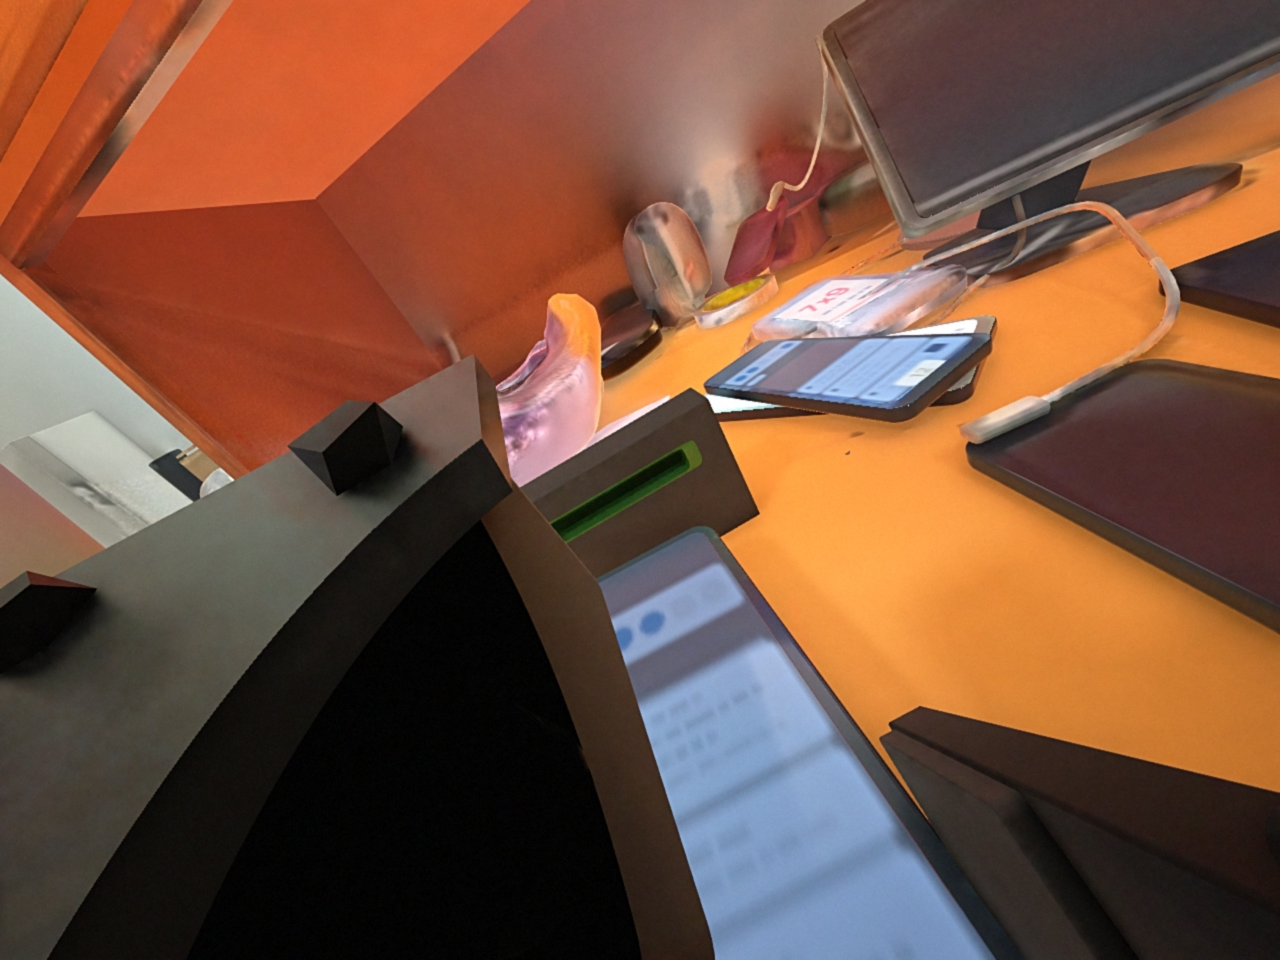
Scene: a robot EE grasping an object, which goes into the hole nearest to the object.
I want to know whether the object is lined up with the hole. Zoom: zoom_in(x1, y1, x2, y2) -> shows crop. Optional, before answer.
zoom_in(260, 180, 1040, 960)
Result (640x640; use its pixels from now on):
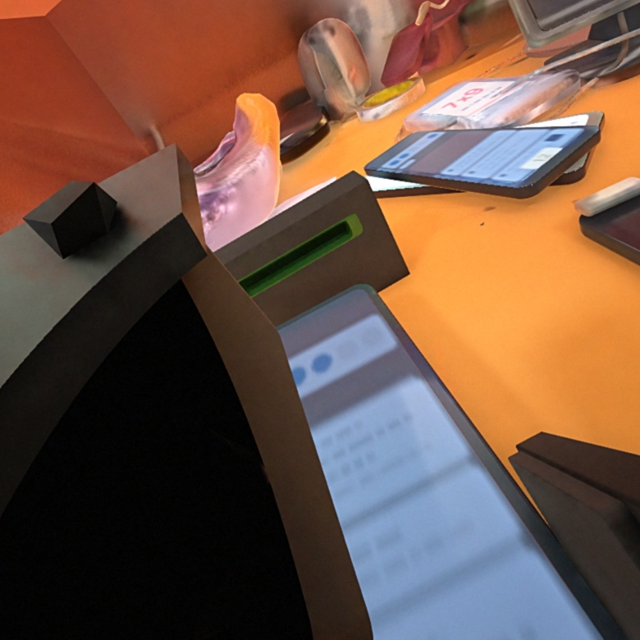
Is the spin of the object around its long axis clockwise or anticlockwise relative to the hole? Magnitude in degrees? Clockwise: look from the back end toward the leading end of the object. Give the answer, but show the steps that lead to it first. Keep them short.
Across its leading end, its midline runs from [250, 347] to [362, 287]
Matched to the hole, that would run from [251, 349] to [361, 285]
So it's rolled about 2° clockwise
So: Clockwise, 2 deg
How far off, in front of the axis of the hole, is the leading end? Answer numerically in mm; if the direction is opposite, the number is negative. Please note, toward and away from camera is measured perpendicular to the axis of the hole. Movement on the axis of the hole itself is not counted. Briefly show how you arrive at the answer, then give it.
Leading end at [306, 317], hole at [292, 261]
Gap along the axis ≈ 28.6 mm
Pushed straight in, it lands at [295, 287]
Its miss has a component of 25.3 px away from the viewer
Scale that way ≈ 1.62 px/mm
Offset = 25.3 / 1.62 = 15.6 mm
So: -15.6
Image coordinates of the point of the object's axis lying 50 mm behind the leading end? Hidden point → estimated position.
[334, 399]
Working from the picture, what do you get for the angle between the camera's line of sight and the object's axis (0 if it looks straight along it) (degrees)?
37 deg
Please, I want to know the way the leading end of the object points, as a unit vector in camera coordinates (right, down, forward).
[-0.21, -0.40, 0.89]
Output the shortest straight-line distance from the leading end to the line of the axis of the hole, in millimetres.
16.0 mm
